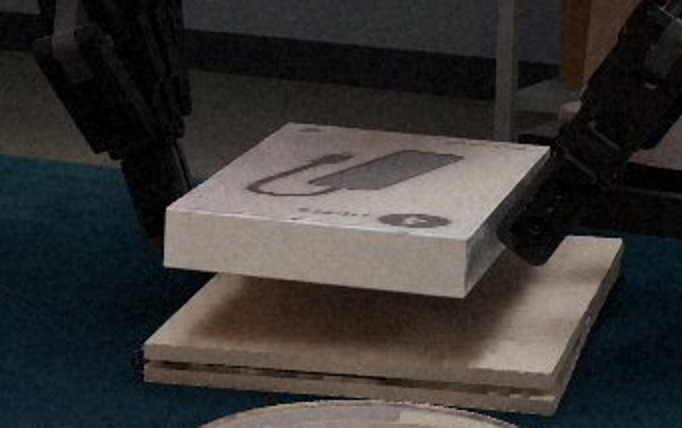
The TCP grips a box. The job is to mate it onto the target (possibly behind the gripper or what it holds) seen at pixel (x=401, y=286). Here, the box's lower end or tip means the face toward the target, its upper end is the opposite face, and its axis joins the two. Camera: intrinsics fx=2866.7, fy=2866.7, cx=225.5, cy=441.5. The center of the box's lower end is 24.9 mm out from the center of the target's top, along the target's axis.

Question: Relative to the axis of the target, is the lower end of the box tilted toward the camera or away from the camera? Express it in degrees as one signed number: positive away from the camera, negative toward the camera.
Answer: -1
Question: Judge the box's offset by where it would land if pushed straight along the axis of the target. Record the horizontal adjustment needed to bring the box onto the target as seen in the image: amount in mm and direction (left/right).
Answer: 13 mm right
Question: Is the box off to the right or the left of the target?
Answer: It's off to the left.
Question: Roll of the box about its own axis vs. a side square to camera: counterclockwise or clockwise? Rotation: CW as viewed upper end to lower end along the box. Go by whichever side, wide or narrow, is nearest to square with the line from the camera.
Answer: Clockwise
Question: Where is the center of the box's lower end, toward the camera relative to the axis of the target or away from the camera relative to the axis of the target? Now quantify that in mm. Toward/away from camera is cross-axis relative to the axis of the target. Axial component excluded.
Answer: Unclear from this view: probably between 15 mm toward and 2 mm toward. I'd look again from closer, or from another side.
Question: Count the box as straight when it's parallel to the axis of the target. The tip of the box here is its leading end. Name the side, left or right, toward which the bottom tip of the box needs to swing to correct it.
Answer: right
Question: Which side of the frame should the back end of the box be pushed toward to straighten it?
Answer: Left
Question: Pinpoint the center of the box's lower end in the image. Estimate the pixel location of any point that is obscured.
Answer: [368, 229]
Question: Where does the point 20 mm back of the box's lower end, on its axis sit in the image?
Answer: [371, 178]
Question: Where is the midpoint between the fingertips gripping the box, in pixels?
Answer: [530, 236]
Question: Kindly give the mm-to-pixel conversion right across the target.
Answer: 2.6
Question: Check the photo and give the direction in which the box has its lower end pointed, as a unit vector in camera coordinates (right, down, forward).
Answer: [-0.05, 0.96, 0.29]
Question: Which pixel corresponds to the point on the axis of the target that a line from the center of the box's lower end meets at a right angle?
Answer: [402, 224]
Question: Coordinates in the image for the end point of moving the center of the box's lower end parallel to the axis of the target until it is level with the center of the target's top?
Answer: [366, 291]
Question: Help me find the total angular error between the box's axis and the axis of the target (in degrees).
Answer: 3°
